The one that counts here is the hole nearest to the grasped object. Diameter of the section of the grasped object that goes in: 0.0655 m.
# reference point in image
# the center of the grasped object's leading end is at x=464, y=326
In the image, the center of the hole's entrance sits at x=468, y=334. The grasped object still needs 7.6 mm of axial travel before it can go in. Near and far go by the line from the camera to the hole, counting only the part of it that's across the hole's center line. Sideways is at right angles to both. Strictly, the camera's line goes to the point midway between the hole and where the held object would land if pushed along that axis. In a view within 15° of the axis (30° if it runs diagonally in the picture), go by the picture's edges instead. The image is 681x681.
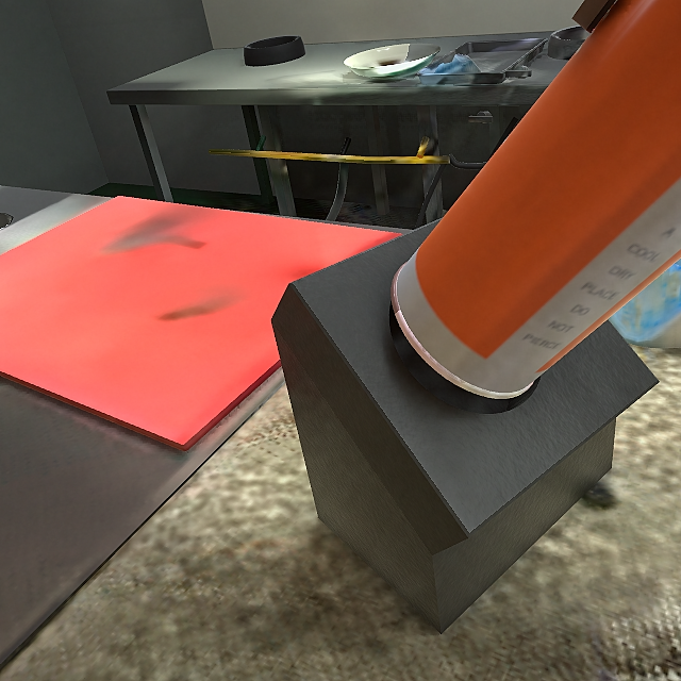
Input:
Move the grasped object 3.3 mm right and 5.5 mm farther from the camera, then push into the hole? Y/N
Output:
No. Swing the grasped object's tail end 14 degrees closer to the camera, pivoting on its leading end. Then make that move, and guide it straight in.
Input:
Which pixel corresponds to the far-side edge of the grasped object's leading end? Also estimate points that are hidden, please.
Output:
x=495, y=295
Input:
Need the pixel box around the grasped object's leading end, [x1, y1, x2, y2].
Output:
[389, 260, 534, 400]
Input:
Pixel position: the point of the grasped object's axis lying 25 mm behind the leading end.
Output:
x=505, y=283
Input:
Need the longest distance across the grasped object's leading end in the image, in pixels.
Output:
176
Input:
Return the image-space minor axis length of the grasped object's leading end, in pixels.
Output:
98
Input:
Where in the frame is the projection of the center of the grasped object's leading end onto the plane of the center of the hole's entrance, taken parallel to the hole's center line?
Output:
x=454, y=335
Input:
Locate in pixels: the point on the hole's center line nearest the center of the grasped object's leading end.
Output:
x=477, y=324
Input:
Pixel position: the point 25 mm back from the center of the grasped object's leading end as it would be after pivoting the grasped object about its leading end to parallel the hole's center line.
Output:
x=498, y=291
